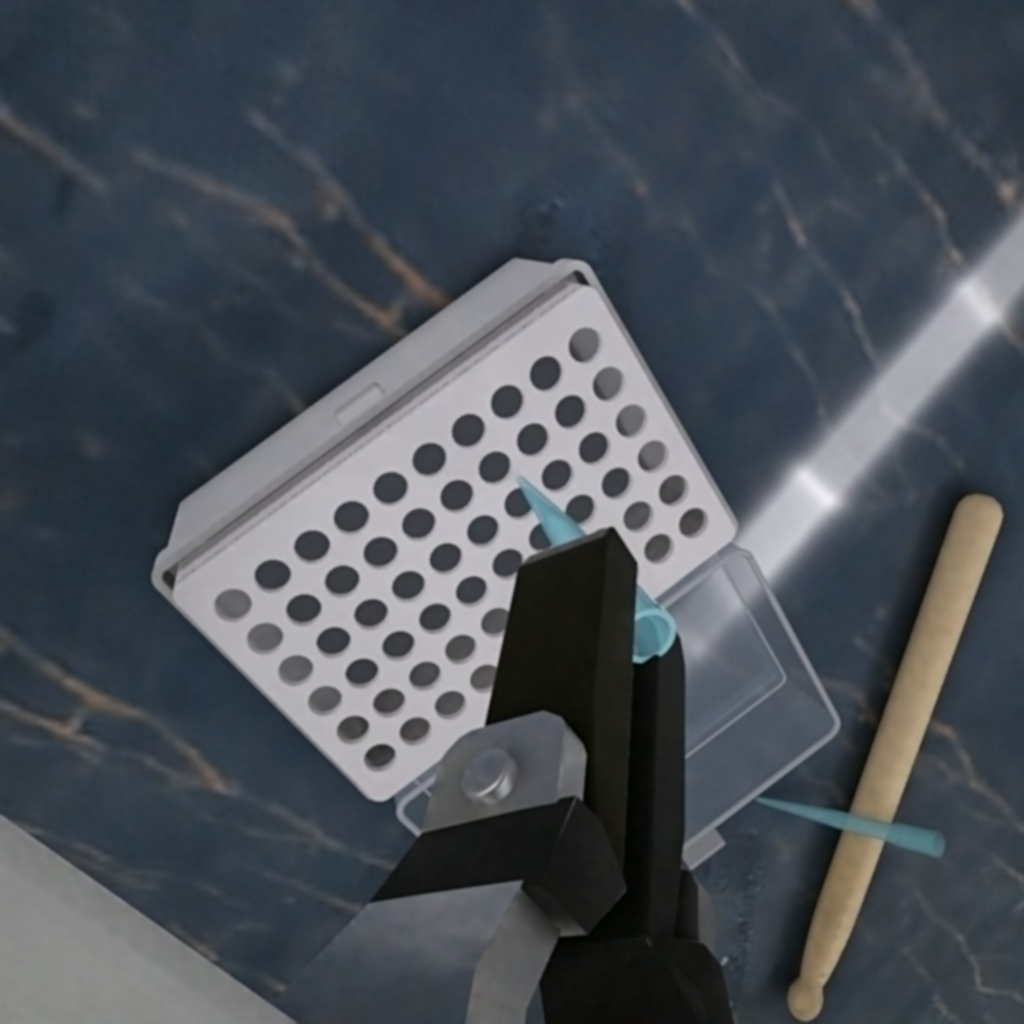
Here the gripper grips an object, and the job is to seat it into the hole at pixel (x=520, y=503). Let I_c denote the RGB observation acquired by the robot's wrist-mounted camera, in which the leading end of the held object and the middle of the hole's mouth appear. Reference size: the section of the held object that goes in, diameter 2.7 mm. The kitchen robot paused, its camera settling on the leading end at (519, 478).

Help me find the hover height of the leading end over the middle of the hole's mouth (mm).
1.5

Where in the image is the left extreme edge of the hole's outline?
(504, 505)

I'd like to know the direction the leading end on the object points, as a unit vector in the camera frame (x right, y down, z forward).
[-0.28, -0.38, 0.88]

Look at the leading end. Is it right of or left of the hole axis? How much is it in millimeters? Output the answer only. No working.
0.8 mm left

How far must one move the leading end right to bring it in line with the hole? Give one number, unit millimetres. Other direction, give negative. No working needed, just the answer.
0.8

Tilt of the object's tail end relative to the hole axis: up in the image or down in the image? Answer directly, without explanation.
down

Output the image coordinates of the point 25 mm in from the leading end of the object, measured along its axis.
(555, 522)

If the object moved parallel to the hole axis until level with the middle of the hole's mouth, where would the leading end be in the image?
(517, 476)

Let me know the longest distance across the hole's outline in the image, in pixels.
34

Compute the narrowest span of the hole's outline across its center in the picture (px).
31

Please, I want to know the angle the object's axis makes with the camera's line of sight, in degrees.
26

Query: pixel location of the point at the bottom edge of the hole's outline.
(520, 520)

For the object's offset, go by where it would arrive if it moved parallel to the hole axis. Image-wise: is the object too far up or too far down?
Too far up

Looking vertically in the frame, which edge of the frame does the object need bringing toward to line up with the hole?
The bottom edge

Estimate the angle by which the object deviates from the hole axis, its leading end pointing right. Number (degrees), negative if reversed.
0

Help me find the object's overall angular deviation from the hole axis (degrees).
4

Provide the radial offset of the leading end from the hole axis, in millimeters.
6.5
